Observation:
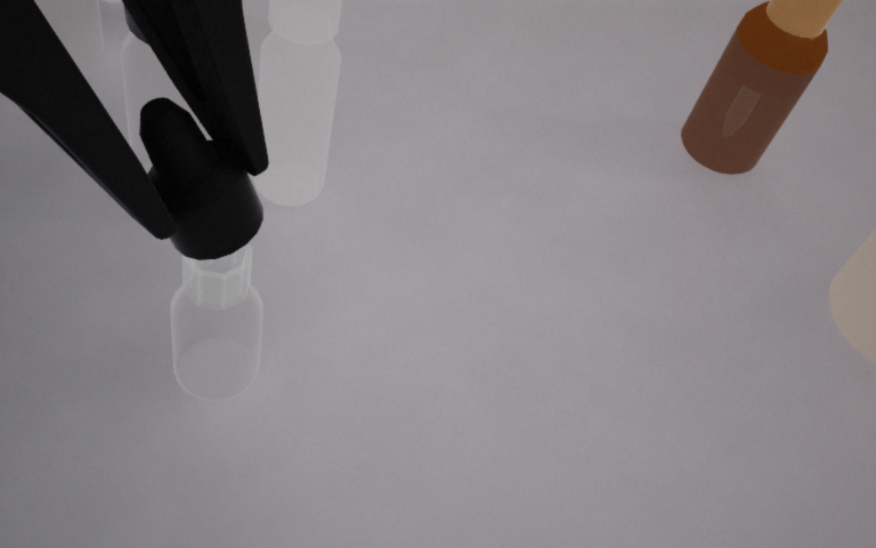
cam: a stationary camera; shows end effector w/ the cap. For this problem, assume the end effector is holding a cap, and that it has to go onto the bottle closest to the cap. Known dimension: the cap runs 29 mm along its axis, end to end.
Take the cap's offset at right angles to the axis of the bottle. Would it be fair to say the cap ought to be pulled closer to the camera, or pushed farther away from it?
pushed
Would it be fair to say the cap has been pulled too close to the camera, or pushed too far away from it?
pulled
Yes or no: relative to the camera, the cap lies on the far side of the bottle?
No
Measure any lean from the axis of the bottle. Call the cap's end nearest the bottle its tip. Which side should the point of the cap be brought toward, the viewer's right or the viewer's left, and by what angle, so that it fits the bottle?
The viewer's left, 19.5°
